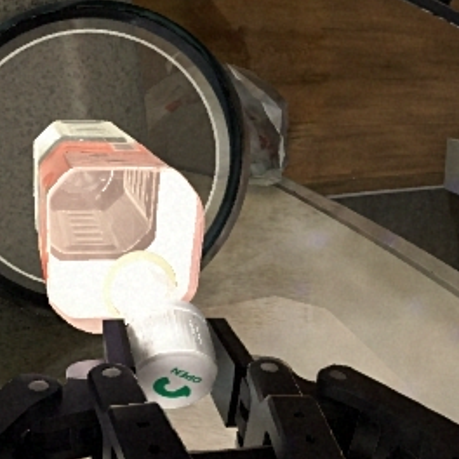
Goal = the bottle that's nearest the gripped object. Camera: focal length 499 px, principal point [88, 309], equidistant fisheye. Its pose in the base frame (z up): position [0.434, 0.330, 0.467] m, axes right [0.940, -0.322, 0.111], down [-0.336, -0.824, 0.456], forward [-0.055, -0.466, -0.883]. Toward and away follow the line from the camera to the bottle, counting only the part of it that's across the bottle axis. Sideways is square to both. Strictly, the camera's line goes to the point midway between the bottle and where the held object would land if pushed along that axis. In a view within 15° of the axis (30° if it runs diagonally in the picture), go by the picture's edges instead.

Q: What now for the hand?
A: Swing the gripped object's back end 11° to the right and 12° nearer to the camera, pivoting on its leading end. Shift the gripped object 3.1 mm further from the camera. Then guide it straight on.
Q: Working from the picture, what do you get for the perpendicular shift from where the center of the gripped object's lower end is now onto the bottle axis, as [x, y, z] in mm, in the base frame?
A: [0.3, -3.1, 0.0]
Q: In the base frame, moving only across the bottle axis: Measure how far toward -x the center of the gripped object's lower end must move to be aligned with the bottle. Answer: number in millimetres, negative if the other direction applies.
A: -0.3
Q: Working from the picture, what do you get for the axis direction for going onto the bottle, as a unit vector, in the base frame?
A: [0.00, 0.00, -1.00]
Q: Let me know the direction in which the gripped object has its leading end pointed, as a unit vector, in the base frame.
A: [0.16, 0.23, -0.96]
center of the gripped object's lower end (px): [161, 331]
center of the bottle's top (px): [151, 311]
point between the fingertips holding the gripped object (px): [162, 344]
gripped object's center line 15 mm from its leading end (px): [167, 363]
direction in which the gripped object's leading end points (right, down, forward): [-0.03, -0.68, 0.73]
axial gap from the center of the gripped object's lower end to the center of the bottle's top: 20.2 mm
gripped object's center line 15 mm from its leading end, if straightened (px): [172, 354]
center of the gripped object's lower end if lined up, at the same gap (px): [164, 337]
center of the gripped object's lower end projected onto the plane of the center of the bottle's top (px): [149, 304]
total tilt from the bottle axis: 16°
